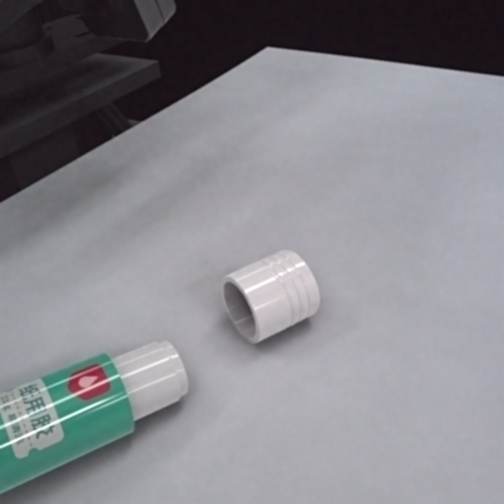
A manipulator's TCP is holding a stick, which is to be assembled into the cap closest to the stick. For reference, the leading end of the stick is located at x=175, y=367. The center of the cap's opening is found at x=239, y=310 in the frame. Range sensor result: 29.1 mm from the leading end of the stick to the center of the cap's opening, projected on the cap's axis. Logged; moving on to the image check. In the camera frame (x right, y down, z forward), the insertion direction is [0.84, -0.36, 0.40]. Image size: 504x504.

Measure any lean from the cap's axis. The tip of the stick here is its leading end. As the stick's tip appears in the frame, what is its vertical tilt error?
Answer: Tip tilted down

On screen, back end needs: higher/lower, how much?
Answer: Lower, 3°

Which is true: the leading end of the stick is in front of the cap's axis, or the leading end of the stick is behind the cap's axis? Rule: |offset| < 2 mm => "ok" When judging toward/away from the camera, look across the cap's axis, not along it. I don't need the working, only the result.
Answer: In front

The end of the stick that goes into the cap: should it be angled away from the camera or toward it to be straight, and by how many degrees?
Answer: Toward the camera, 5°

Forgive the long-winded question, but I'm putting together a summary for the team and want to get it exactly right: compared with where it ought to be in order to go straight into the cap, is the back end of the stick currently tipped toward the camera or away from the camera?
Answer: Toward
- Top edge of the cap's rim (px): x=226, y=282
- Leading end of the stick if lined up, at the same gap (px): x=162, y=346
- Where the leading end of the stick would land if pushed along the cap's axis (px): x=253, y=328
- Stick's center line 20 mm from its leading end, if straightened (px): x=115, y=397
